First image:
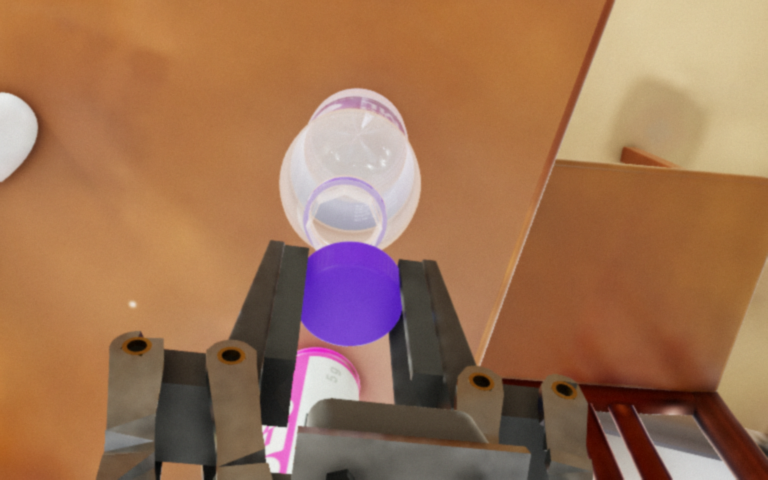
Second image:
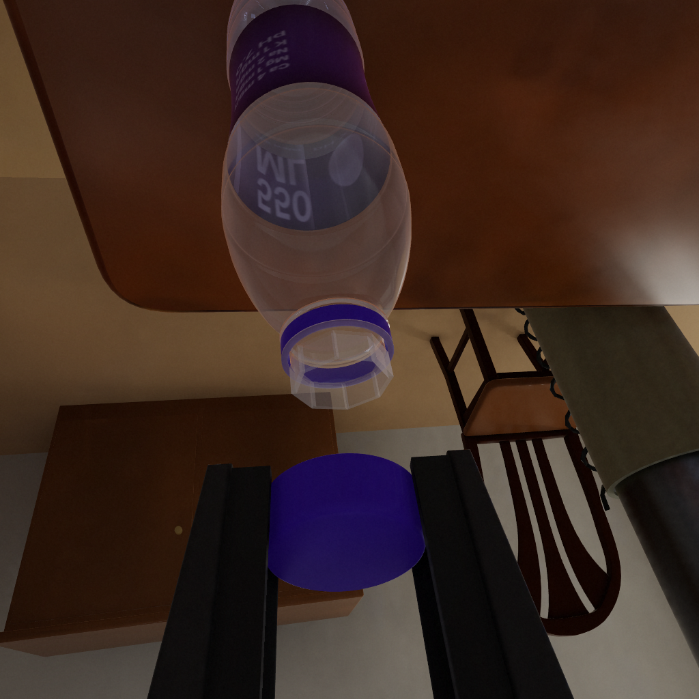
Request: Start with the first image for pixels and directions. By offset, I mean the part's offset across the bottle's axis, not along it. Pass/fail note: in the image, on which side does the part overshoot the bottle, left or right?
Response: Right

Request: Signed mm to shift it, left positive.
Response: 4.2 mm

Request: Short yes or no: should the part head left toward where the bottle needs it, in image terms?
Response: Yes

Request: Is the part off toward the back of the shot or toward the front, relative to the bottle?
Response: Toward the back

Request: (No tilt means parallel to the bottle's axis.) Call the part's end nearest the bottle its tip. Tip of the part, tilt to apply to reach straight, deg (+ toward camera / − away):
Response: -15°

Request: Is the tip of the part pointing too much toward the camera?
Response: Yes

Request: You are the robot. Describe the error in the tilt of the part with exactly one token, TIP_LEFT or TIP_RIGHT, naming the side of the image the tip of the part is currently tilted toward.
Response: TIP_LEFT

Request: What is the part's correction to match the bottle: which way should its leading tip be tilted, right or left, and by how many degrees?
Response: Right, 3 degrees
